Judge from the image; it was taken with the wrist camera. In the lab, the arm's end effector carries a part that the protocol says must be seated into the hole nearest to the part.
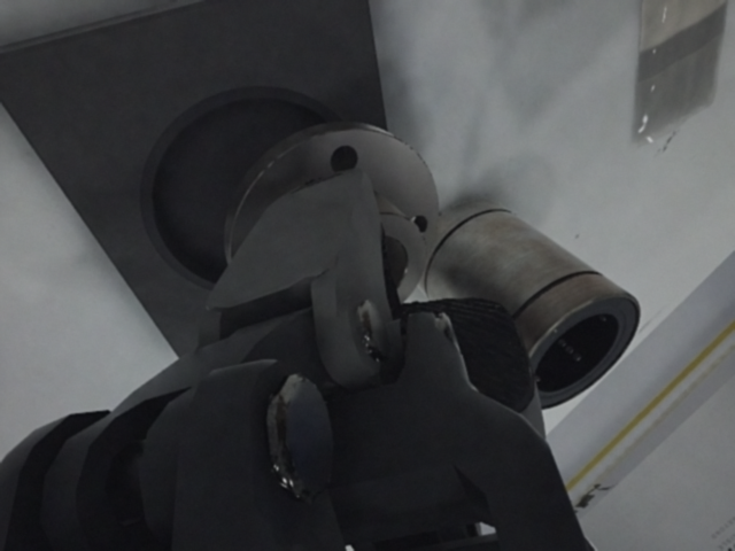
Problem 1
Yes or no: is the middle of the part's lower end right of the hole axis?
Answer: yes
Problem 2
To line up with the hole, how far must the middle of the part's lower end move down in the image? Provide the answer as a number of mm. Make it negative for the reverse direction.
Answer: 2.4
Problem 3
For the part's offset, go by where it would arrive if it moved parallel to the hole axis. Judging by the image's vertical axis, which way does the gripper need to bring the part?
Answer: Down
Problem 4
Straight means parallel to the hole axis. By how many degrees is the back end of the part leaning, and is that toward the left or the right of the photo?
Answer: 3°, toward the right.
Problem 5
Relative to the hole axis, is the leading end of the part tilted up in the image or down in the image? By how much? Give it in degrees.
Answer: 1° down
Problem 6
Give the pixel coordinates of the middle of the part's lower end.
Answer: (334, 231)
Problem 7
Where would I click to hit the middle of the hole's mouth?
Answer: (265, 205)
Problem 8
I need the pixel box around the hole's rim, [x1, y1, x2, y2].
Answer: [151, 98, 360, 289]
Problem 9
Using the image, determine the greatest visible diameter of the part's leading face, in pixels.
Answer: 218
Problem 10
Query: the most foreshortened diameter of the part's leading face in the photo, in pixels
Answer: 181
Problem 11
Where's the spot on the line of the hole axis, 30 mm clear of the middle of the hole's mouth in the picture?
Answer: (292, 255)
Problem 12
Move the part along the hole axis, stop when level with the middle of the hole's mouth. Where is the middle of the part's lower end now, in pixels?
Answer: (305, 190)
